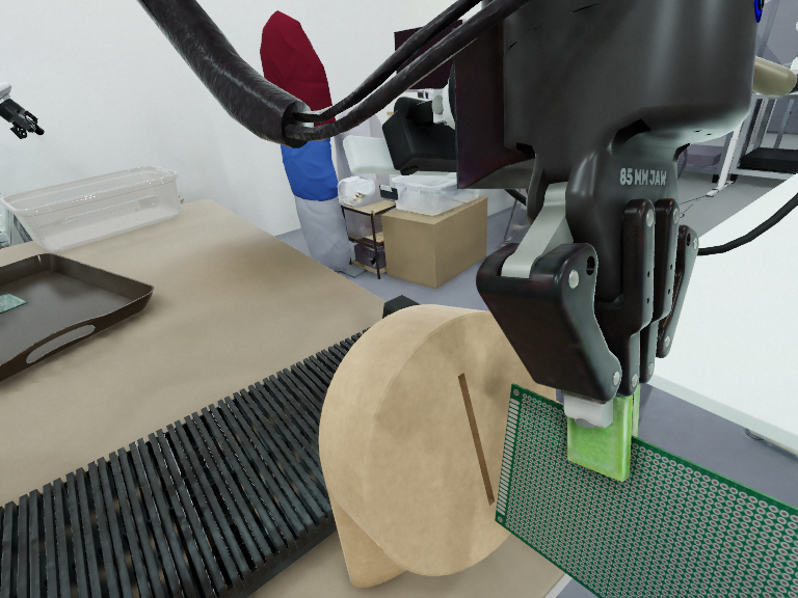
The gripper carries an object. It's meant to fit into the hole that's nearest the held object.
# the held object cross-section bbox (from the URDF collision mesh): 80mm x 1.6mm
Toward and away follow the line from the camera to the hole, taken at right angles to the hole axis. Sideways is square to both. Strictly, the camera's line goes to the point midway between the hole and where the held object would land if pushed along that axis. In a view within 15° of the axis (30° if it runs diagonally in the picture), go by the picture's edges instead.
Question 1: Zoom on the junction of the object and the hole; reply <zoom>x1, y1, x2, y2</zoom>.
<zoom>358, 158, 798, 598</zoom>
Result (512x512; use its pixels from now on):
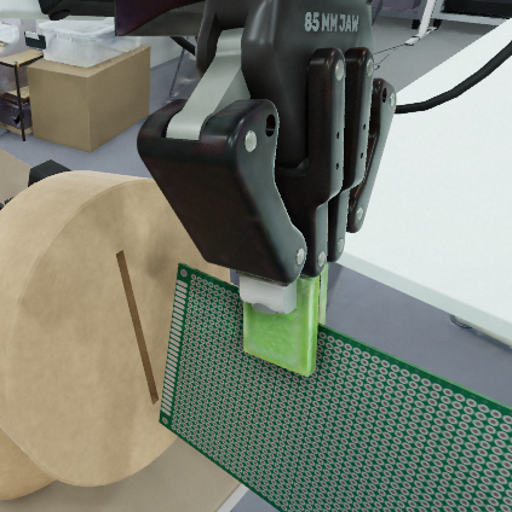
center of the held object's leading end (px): [169, 346]
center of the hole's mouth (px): [138, 330]
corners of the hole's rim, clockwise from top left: [115, 254], [123, 249], [159, 399], [152, 405]
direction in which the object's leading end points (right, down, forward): [-0.66, -0.23, 0.71]
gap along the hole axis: 19.7 mm
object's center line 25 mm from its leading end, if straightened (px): [218, 370]
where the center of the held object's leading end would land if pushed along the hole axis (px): [136, 330]

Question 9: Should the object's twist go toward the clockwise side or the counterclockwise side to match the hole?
counterclockwise

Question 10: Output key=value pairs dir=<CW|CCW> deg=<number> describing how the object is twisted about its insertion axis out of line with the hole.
dir=CW deg=12.7

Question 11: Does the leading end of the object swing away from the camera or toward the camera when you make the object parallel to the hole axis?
away

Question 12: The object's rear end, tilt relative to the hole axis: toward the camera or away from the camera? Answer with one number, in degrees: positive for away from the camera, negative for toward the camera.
11.3

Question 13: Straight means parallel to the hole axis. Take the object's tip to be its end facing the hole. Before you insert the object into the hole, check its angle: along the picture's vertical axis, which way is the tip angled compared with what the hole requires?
Up

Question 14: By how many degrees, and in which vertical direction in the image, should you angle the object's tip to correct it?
4.6° down
